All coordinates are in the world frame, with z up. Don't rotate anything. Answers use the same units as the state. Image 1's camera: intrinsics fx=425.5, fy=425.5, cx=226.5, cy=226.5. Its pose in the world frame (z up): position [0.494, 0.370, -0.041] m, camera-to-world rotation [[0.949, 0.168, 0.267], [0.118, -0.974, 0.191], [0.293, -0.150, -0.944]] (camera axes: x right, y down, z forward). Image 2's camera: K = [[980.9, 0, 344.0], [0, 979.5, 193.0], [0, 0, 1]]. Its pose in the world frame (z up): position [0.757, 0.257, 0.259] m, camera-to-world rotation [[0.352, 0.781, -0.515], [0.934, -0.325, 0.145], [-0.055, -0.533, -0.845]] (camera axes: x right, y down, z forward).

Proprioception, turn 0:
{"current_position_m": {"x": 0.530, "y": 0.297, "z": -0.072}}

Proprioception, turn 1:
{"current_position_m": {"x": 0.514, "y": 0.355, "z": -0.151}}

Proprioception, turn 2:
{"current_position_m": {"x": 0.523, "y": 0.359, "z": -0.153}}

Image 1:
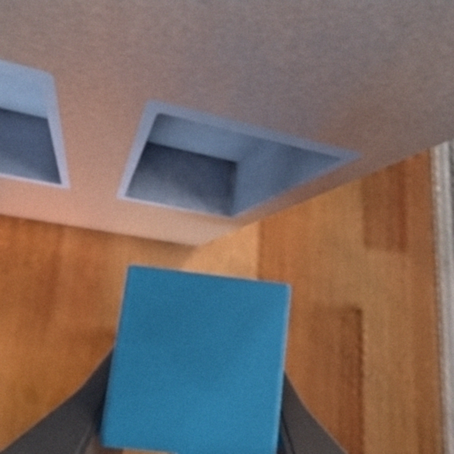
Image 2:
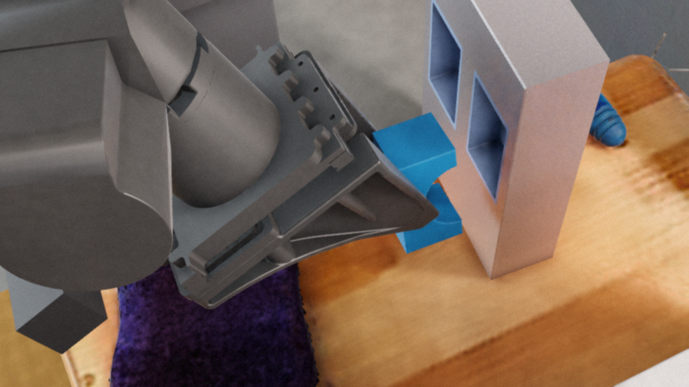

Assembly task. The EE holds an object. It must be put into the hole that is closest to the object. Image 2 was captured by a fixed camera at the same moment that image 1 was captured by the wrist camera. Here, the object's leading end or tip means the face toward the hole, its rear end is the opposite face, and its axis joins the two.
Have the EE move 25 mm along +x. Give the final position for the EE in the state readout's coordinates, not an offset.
{"x": 0.548, "y": 0.359, "z": -0.153}
